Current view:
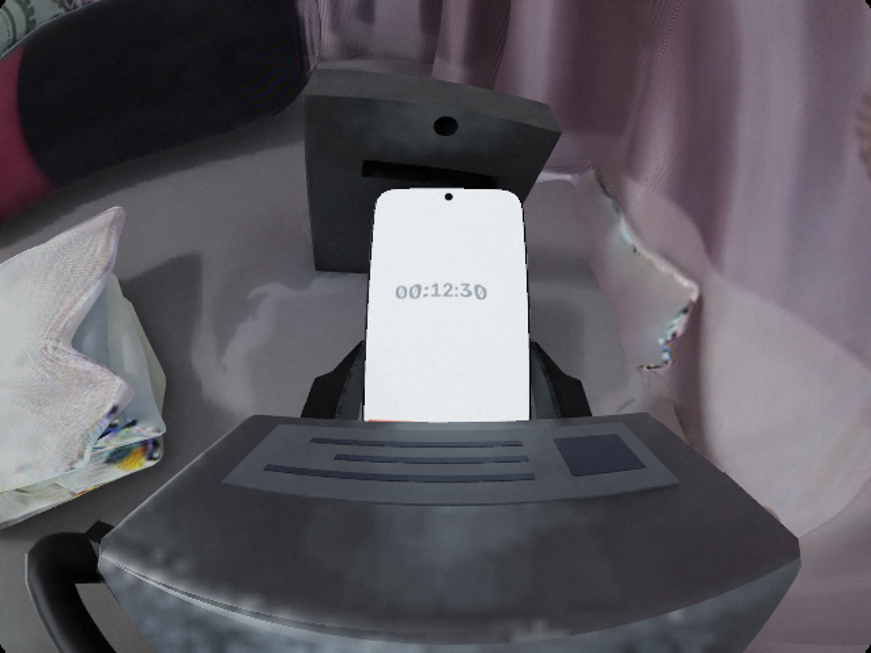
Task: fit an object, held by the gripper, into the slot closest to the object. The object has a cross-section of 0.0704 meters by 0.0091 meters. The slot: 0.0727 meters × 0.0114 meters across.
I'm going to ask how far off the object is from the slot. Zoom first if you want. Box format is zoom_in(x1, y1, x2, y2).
zoom_in(220, 80, 640, 500)
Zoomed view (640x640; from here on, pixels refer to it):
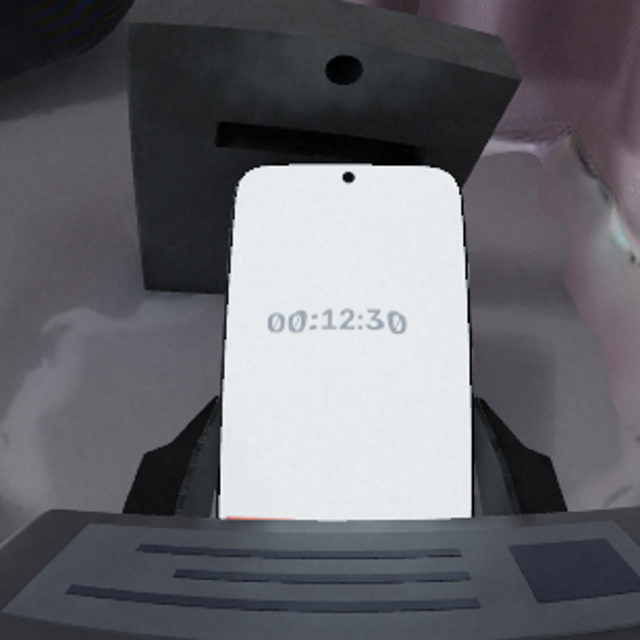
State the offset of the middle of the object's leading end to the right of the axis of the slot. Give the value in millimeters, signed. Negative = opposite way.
+8
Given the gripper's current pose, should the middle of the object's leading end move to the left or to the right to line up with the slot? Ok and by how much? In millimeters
Left, 8 mm
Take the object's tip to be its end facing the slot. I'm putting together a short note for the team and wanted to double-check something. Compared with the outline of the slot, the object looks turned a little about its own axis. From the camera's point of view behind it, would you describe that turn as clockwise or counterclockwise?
Counterclockwise
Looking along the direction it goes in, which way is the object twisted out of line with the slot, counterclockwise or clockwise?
It's twisted 14° counterclockwise out of line.
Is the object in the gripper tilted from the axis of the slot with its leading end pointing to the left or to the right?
Right
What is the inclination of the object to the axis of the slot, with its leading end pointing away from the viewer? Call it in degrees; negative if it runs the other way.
-16
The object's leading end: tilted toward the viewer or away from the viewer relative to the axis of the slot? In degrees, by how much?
Toward, 16°
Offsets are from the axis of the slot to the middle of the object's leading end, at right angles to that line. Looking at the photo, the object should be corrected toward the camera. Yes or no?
No
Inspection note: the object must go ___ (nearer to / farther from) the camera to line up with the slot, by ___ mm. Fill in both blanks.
Farther from, 3 mm
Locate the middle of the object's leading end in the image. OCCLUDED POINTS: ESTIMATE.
(348, 168)
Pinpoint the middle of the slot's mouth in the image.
(323, 145)
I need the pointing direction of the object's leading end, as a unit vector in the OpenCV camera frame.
[0.02, -0.98, 0.18]
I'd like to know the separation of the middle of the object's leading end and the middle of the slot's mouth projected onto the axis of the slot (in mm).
16 mm
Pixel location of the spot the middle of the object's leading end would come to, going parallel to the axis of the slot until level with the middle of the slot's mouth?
(345, 135)
